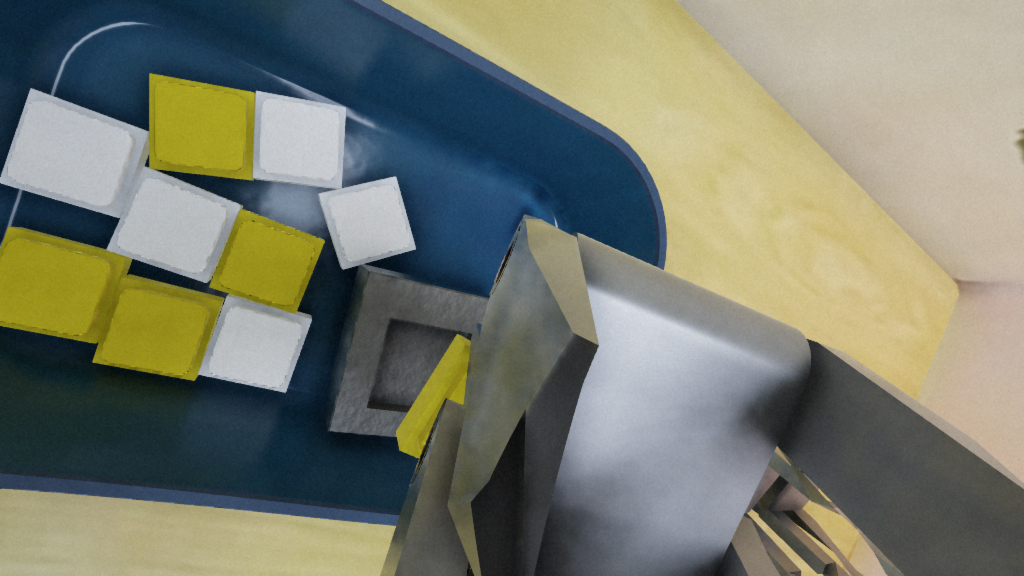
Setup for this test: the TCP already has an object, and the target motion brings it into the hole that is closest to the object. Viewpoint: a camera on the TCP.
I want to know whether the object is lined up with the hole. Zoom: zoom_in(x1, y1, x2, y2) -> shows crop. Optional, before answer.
zoom_in(240, 150, 590, 500)
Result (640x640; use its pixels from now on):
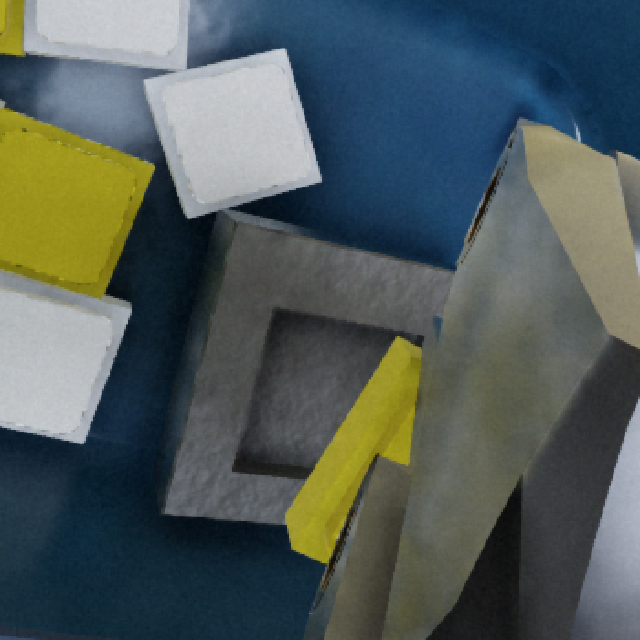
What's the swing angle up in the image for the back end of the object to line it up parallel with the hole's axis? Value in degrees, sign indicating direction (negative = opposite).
4
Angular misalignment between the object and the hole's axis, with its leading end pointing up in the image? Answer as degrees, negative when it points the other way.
4
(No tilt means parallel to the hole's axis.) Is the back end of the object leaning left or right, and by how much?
Left, 5°
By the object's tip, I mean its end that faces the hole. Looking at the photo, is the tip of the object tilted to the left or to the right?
To the right.
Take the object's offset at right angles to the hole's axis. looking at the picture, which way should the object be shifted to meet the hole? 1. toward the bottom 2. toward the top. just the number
1
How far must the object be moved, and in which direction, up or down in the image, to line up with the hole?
9.8 mm down
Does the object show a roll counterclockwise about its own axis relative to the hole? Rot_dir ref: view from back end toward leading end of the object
No
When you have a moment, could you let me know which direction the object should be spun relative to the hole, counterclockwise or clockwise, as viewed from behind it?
Counterclockwise
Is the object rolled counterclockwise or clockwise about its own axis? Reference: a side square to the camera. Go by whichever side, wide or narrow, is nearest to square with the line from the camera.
Counterclockwise
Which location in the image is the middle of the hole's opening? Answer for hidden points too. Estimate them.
(334, 402)
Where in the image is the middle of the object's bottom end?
(427, 467)
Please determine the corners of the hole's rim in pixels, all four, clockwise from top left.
(273, 306), (430, 337), (390, 489), (231, 471)
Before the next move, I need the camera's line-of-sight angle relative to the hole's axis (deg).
22
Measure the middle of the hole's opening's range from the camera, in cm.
20.2 cm
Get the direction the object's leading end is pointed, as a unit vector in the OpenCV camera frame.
[-0.32, -0.22, 0.92]
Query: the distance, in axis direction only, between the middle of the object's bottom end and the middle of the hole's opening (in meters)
0.0654
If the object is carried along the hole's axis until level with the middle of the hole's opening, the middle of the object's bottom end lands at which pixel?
(328, 359)
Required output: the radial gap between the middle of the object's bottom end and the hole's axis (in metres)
0.0099
